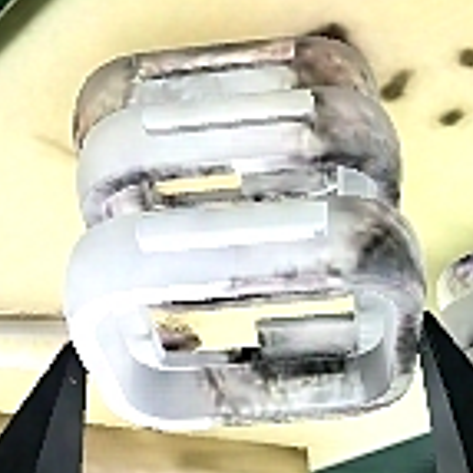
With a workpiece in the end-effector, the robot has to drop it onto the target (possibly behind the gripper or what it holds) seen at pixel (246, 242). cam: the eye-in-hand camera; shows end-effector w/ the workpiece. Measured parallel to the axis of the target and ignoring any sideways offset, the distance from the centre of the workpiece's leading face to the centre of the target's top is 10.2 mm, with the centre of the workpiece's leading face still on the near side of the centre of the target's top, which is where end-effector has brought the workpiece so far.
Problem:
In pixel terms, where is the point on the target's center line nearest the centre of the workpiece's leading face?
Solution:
(249, 298)

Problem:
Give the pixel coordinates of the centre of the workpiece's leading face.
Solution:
(249, 295)

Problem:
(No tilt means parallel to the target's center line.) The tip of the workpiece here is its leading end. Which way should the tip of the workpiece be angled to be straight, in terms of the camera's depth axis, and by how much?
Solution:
Toward the camera, 3°

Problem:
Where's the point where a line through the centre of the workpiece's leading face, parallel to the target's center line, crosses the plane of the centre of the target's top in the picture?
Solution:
(246, 239)

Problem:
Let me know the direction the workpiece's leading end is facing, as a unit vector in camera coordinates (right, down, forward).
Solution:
[-0.03, -0.84, 0.54]

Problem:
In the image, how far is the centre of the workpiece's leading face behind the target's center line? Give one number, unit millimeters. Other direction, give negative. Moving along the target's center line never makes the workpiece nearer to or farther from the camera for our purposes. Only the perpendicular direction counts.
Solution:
-0.9

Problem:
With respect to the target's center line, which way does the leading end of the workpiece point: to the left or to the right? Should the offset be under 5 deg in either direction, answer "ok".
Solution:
ok

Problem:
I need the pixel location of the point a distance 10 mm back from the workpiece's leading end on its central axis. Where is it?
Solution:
(251, 353)
